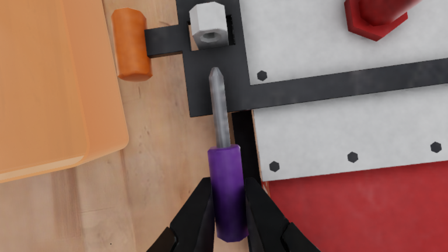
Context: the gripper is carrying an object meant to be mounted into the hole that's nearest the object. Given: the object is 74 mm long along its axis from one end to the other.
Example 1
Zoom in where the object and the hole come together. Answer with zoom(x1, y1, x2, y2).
zoom(110, 0, 310, 200)
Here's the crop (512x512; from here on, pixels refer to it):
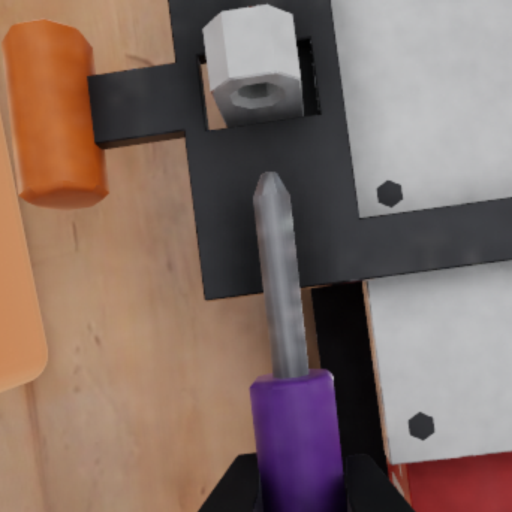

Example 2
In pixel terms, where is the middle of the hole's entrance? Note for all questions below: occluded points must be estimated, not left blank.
[258, 95]

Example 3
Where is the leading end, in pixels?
[268, 172]

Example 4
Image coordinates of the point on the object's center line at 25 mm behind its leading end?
[285, 321]

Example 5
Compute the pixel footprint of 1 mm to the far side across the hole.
2.4

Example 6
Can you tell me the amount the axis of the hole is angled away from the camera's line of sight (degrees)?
66

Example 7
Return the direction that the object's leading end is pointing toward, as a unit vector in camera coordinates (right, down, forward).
[-0.11, -0.99, -0.06]

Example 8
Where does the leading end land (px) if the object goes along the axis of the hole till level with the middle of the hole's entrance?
[256, 74]

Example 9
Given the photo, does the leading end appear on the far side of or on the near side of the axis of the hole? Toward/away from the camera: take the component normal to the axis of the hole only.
near side

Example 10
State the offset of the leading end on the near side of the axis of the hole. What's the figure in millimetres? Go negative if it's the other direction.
8.2

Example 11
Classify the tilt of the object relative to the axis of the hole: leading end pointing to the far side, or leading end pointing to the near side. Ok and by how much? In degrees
5 degrees to the near side

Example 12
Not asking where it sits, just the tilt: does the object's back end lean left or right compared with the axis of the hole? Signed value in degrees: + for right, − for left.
-1

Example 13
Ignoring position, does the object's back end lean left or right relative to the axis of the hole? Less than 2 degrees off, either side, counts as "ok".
ok
